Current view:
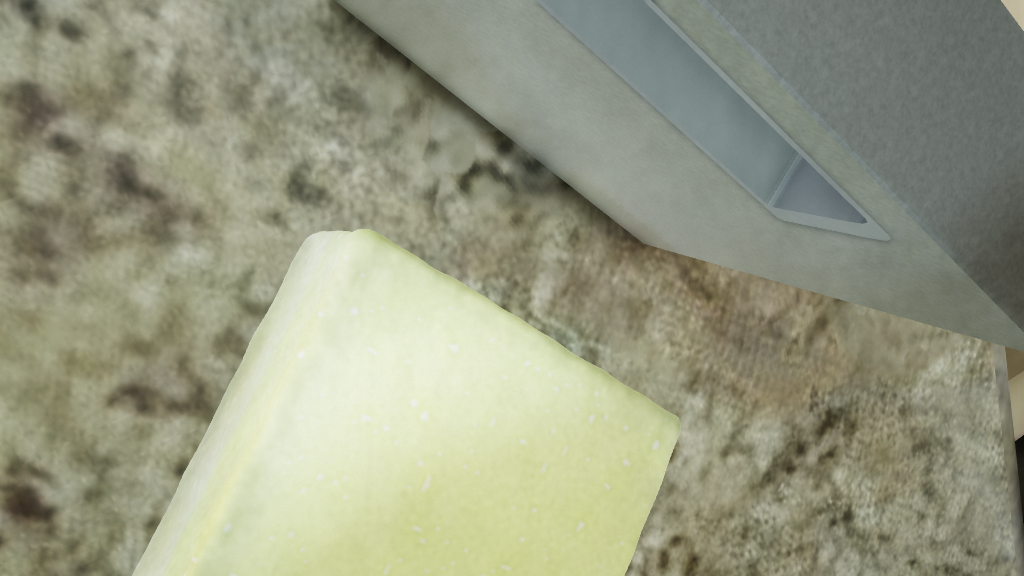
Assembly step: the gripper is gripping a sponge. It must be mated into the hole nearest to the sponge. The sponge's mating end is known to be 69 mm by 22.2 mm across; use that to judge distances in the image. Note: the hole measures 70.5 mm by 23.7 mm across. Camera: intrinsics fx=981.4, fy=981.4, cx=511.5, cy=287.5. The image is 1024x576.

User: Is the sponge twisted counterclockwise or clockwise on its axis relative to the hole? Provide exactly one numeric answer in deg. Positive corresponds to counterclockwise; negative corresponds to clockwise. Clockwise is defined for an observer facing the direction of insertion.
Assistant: 1

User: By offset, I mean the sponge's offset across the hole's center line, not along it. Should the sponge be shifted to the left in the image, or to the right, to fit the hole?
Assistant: It should be shifted to the right.

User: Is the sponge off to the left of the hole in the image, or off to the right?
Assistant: It's off to the left.

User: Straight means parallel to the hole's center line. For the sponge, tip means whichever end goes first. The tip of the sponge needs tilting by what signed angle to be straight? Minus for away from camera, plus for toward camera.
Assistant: +8°

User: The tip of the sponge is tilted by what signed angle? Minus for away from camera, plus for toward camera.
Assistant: -8°

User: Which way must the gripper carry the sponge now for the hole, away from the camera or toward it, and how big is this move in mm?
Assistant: Toward the camera, 19 mm.

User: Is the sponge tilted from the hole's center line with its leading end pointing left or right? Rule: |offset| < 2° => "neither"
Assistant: Left

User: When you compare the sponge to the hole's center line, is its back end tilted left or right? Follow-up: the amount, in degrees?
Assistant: Right, 8°

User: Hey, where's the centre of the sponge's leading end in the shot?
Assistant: [508, 324]

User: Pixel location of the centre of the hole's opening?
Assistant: [683, 89]

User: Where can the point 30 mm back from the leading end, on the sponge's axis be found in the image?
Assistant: [432, 498]

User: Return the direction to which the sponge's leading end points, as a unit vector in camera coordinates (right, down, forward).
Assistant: [0.40, -0.89, 0.22]

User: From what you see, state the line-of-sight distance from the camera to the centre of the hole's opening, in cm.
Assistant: 14.8 cm

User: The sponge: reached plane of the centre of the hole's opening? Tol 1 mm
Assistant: No

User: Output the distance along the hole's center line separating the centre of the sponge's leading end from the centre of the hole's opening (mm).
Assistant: 42 mm

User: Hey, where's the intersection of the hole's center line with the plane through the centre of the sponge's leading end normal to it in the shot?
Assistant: [533, 332]

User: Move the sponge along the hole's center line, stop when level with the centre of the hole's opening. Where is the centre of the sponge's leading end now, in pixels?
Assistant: [641, 110]
